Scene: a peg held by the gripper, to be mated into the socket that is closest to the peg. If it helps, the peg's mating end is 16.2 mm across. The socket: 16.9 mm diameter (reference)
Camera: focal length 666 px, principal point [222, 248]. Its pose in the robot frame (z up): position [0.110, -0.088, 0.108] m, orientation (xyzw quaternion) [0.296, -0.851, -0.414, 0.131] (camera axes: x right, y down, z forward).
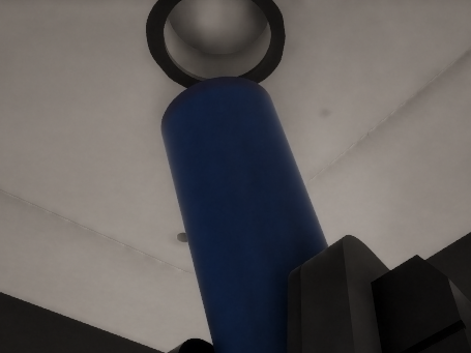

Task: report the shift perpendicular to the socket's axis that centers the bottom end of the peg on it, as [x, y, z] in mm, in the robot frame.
[0.3, 0.5, 0.0]
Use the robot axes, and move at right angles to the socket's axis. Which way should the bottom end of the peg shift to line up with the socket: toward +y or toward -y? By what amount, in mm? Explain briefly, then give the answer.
Move to the right ≈ -0.5 mm, along [-0.82, -0.58, 0.00]
Move further from the camera ≈ 0.2 mm, along [-0.58, 0.82, 0.00]
y: -0.5 × -0.58 + 0.2 × 0.82 = 0.5 mm
Answer: 0.5 mm +y
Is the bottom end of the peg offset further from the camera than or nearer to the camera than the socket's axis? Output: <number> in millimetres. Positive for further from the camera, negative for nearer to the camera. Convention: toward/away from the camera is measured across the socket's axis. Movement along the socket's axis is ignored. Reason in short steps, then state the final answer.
Leading end at [217, 119], socket at [217, 38]
Gap along the axis ≈ 19.6 mm
Pushed straight in, it lands at [220, 37]
Its miss has a component of 1.2 px nearer to the camera
Scale that way ≈ 5.47 px/mm
Offset = 1.2 / 5.47 = 0.2 mm
Answer: -0.2
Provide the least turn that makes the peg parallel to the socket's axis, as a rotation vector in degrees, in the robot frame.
[-5, 13, 0]
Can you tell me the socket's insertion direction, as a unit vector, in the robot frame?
[0.00, 0.00, -1.00]
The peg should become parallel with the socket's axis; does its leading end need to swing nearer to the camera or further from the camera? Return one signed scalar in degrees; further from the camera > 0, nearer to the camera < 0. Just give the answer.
3
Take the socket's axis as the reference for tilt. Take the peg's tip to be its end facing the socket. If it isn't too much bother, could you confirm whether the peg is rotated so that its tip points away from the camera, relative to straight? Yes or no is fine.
No
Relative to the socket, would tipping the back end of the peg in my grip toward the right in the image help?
No
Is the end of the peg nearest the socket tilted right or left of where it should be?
left
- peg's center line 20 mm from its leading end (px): [251, 232]
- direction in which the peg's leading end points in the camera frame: [-0.22, -0.80, 0.55]
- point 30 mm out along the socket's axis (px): [211, 173]
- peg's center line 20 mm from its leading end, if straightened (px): [212, 228]
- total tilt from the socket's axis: 14 degrees
